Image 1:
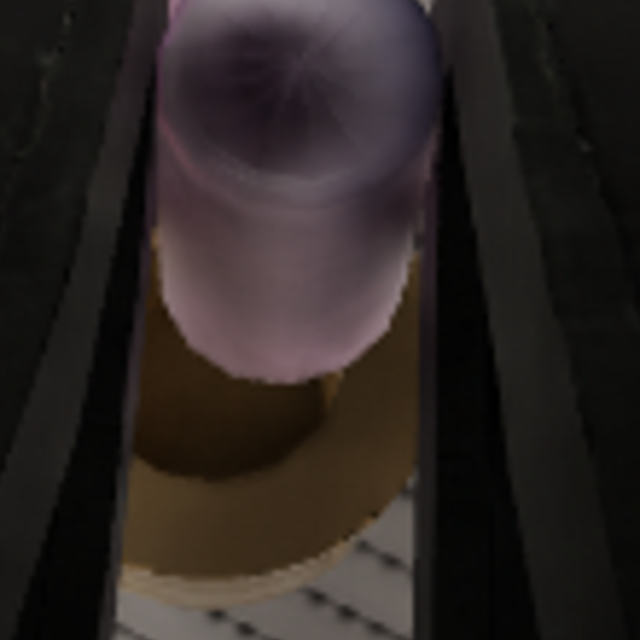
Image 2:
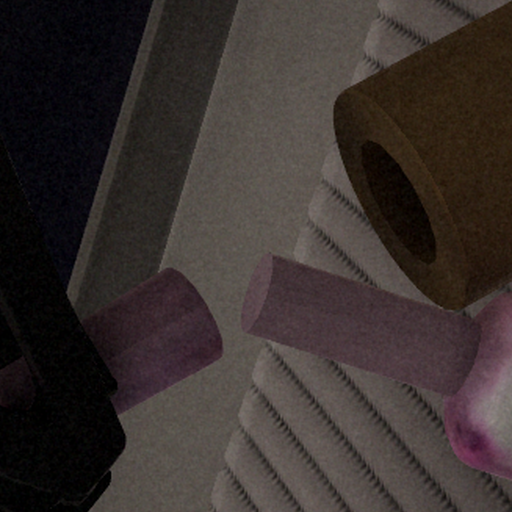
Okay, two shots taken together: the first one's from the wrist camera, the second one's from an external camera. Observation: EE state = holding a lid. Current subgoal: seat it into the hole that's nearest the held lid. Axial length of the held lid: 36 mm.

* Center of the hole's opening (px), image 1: [212, 356]
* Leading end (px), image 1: [281, 269]
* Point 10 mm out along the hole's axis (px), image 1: [213, 330]
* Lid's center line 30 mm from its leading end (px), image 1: [297, 107]
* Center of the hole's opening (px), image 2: [398, 202]
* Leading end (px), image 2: [197, 311]
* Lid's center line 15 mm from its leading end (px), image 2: [110, 361]
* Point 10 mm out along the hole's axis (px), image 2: [341, 233]
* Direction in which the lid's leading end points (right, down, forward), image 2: [0.82, -0.48, 0.32]
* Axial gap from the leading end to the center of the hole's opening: 33.7 mm
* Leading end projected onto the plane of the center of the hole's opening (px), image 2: [390, 205]
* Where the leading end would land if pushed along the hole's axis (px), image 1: [264, 368]
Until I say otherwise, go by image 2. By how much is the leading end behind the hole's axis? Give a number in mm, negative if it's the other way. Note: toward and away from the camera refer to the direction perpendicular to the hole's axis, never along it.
4.2
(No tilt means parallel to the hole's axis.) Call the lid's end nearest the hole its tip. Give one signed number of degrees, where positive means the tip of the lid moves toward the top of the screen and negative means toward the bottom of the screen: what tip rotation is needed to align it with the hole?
-2
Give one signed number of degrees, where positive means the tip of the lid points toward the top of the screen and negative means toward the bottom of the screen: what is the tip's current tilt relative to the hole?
2
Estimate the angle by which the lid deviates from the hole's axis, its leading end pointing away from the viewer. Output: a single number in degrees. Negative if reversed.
1
